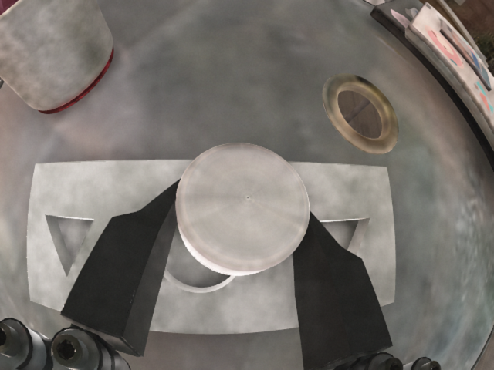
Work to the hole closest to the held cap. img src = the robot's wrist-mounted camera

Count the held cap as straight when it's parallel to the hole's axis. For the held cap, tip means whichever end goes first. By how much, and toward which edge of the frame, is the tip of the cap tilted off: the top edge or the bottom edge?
12.3° toward the bottom edge
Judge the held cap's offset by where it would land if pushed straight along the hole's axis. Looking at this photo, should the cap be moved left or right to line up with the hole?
It should be moved left.
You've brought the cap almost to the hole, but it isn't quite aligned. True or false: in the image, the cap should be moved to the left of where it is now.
True
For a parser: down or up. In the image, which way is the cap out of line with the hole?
up
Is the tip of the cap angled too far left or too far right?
Too far left
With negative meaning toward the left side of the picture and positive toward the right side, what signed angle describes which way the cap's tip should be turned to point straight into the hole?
+5.2°
